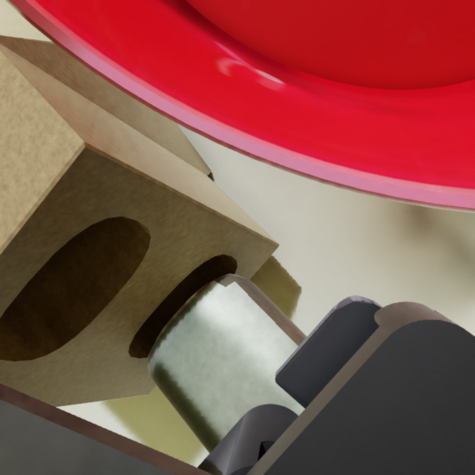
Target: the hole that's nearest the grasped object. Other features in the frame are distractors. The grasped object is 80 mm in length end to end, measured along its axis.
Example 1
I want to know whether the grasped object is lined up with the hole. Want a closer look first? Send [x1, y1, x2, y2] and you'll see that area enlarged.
[80, 190, 340, 450]
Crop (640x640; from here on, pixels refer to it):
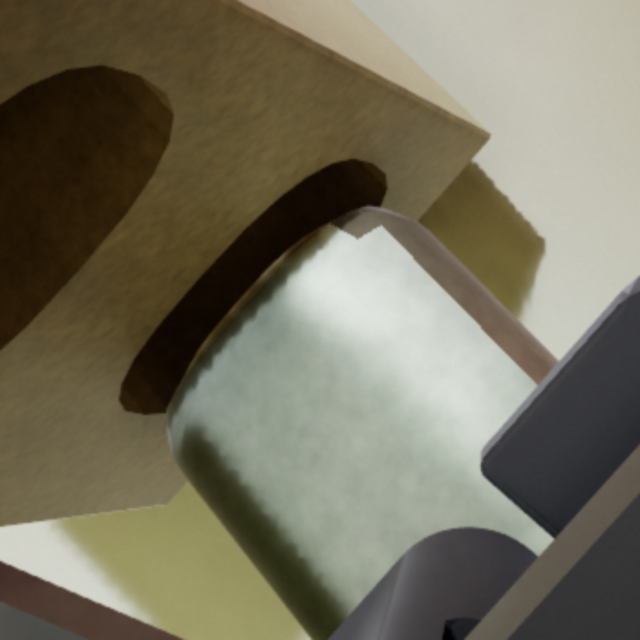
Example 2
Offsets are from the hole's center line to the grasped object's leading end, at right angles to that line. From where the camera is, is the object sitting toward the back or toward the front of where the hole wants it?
back
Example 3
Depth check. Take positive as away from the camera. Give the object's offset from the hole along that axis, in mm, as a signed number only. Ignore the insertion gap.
+4.3
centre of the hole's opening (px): [257, 290]
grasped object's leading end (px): [269, 306]
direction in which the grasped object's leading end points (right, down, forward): [-0.65, -0.63, 0.43]
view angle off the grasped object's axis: 66.8 degrees
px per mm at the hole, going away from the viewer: 3.0
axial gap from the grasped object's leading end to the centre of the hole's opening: 1.1 mm
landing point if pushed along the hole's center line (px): [264, 301]
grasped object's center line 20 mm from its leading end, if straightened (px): [361, 413]
